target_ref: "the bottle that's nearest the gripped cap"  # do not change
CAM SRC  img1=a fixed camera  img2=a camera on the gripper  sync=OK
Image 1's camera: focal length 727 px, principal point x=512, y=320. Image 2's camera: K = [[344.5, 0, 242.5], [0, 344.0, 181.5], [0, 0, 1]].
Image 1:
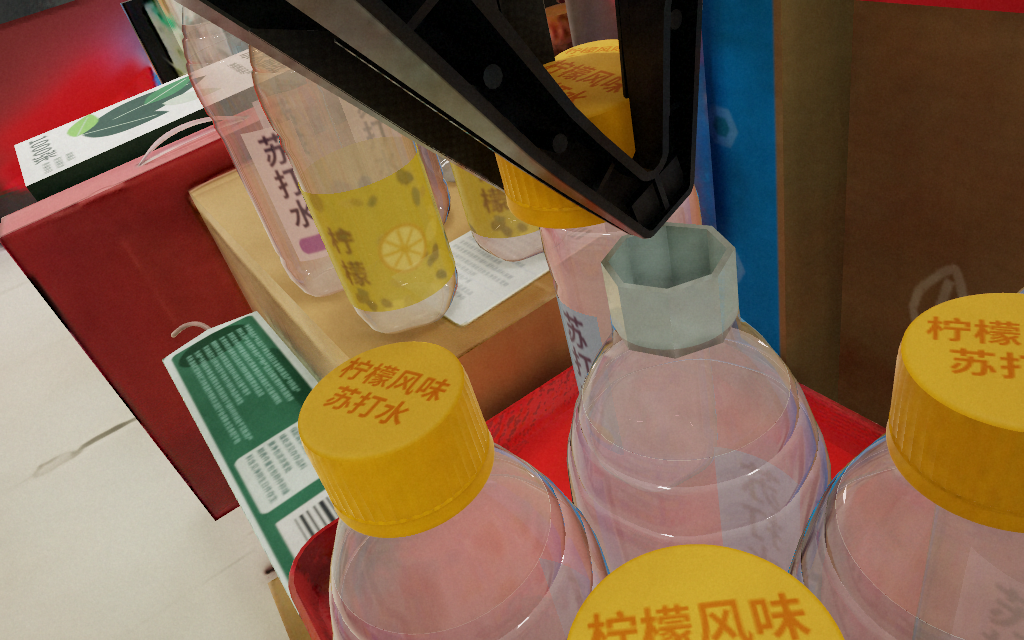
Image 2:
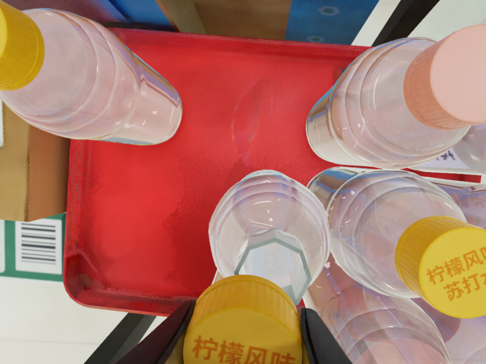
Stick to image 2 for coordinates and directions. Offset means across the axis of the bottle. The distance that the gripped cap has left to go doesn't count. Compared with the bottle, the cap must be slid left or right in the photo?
Right

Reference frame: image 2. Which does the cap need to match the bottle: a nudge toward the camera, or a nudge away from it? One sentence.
It needs a nudge toward the camera.

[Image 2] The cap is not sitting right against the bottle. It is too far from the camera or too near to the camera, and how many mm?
Too far from the camera, by 9 mm.

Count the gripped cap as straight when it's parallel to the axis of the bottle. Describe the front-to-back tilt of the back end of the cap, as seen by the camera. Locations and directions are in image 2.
Leaning away from the camera

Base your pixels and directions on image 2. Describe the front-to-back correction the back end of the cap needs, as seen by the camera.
Leaning toward the camera

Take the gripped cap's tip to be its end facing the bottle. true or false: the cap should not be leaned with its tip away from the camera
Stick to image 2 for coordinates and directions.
false
